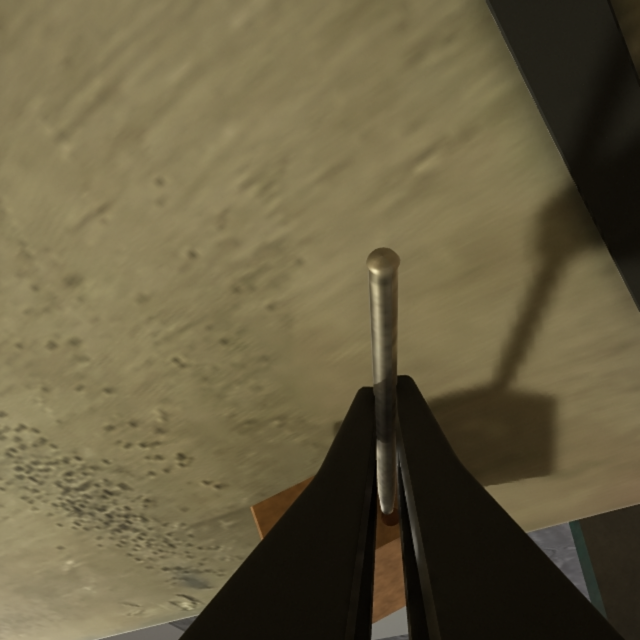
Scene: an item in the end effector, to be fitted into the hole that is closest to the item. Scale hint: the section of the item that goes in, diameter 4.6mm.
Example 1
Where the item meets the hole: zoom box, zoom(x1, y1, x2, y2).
zoom(320, 420, 440, 540)
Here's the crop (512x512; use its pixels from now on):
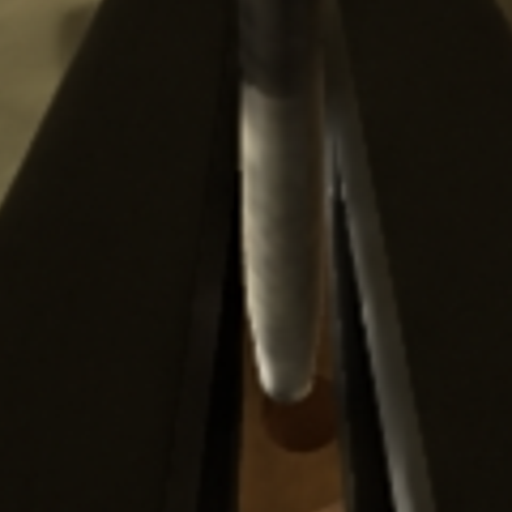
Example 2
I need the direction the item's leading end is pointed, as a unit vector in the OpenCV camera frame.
[0.10, 0.65, 0.75]
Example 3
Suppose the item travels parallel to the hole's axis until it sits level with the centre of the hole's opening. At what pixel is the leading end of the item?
(297, 411)
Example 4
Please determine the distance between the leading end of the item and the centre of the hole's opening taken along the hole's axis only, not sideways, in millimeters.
4.0 mm
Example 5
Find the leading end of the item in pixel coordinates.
(287, 378)
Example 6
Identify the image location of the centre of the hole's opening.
(303, 412)
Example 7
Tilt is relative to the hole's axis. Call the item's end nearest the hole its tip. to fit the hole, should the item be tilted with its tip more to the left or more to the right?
right
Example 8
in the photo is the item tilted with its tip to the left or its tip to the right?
left
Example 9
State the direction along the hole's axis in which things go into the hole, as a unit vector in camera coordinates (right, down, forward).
[0.24, 0.75, 0.62]
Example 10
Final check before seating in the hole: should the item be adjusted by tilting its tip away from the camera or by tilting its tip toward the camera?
It should be adjusted by tilting its tip 11° toward the camera.
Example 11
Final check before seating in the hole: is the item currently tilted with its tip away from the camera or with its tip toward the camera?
It is tilted with its tip 11° away from the camera.
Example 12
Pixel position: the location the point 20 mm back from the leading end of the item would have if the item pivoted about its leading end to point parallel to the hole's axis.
(232, 196)
